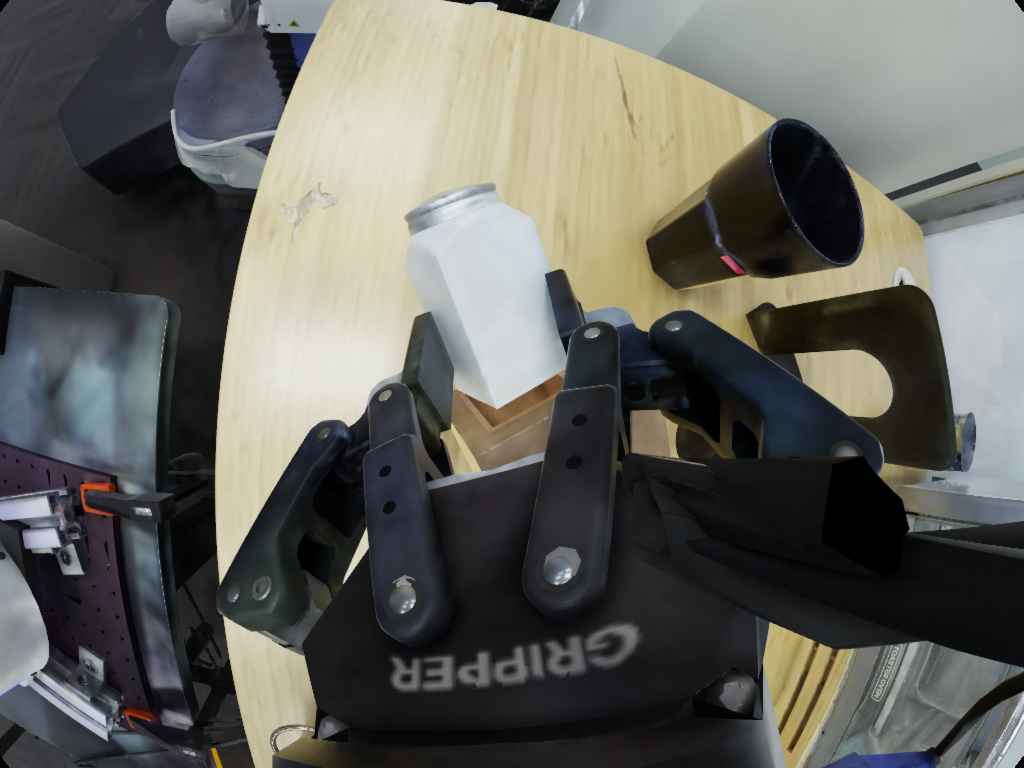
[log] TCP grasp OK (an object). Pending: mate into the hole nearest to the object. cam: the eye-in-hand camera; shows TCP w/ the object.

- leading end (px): (515, 376)
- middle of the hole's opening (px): (515, 389)
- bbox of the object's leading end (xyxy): [456, 350, 580, 410]
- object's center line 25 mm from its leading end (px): (491, 311)
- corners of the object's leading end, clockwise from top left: (456, 390), (529, 350), (580, 361), (497, 410)
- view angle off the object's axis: 69 deg
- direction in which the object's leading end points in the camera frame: [0.33, 0.87, 0.36]
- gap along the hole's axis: 18.1 mm
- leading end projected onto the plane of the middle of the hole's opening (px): (530, 416)

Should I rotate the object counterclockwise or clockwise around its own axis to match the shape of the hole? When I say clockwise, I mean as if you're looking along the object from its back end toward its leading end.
clockwise

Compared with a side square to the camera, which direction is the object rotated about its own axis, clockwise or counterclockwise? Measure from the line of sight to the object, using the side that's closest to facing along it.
counterclockwise

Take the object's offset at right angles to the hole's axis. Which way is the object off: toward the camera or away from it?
Toward the camera, 23.8 mm.

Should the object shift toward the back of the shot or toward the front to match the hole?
Toward the back

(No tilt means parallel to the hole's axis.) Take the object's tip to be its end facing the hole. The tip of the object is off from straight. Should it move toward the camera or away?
away

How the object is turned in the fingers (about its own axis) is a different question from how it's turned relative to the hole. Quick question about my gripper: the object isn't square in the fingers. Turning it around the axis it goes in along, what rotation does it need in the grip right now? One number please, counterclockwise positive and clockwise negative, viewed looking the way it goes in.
-34°

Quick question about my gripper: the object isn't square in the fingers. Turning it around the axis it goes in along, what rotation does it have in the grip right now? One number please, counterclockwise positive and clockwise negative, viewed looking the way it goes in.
34°
